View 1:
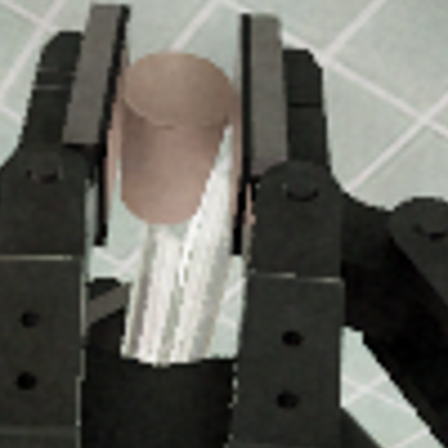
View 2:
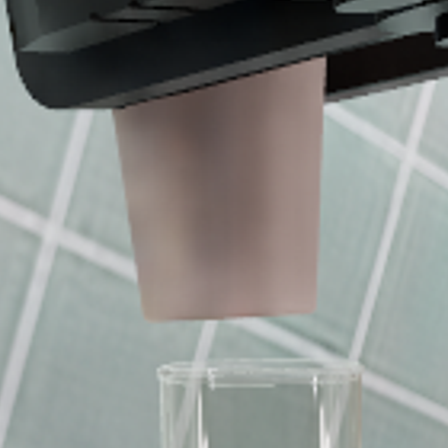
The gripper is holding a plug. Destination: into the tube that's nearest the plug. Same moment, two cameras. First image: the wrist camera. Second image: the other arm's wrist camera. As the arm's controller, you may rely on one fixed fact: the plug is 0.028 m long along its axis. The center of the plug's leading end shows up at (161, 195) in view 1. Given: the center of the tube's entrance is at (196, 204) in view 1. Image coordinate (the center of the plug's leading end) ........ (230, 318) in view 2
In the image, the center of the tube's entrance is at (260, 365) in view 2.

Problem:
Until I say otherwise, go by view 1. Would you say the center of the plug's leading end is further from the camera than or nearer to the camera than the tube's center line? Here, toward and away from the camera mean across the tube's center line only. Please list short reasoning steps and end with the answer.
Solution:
View 1: leading end at (161, 195), tube at (196, 204)
View 2: leading end at (230, 318), tube at (260, 365)
Let g be the gap along the axis, d the offset away from view 1's camera, and s the offset to the right in view 1
s ≈ -6.8 mm
In view 1 it looks 0.2 mm out along the axis: 0.64 g + 0.77 d + 0.02 s = 0.2
In view 2 it looks 4.1 mm out along the axis: 1.0 g + 0.04 d + 0.04 s = 4.1
Solving: g = 4.5 mm, d = -3.3 mm
Answer: Nearer
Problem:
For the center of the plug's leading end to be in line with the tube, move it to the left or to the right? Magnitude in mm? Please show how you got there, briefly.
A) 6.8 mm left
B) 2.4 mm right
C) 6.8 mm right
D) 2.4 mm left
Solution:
Leading end at (161, 195), tube at (196, 204)
Gap along the axis ≈ 4.5 mm
Pushed straight in, it lands at (158, 210)
Its miss has a component of 36.3 px to the left
Scale that way ≈ 5.32 px/mm
Offset = 36.3 / 5.32 = 6.8 mm
Answer: C
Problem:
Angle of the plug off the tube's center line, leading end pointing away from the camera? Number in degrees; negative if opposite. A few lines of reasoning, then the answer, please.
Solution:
If it were straight, the plug would be seen about 40° from end-on
It's seen about 42° from end-on
Its tail end leans 42 - 40 = 2° further from the camera, so its leading end points nearer to the camera
Answer: -2
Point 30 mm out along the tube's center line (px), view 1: (219, 95)
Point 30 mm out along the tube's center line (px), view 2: (256, 21)
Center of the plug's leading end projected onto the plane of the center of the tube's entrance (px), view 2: (231, 369)
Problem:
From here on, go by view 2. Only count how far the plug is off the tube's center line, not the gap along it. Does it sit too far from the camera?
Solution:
No.
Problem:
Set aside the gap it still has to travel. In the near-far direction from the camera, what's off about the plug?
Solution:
It's too near the camera.
